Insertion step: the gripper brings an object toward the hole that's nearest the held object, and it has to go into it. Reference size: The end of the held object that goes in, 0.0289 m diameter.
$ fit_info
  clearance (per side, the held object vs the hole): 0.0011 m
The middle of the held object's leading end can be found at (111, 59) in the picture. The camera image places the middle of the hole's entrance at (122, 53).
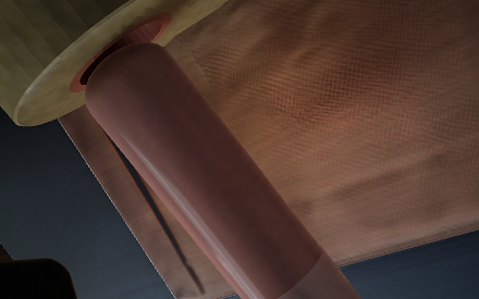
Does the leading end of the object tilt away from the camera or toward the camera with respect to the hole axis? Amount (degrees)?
Away, 5°
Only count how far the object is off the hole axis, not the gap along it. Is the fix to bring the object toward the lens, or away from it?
Away from the lens, 7.6 mm.
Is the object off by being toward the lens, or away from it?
Toward the lens, 7.6 mm.
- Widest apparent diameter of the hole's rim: 102 px
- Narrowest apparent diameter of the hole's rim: 23 px
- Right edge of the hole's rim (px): (162, 22)
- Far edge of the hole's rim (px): (127, 62)
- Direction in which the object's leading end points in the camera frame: [-0.61, -0.78, -0.11]
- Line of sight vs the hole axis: 78°
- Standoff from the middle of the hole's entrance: 0.0012 m
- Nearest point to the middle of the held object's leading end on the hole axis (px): (124, 57)
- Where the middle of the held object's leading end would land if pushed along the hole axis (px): (109, 56)
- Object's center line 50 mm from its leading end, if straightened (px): (218, 193)
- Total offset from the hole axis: 0.0084 m
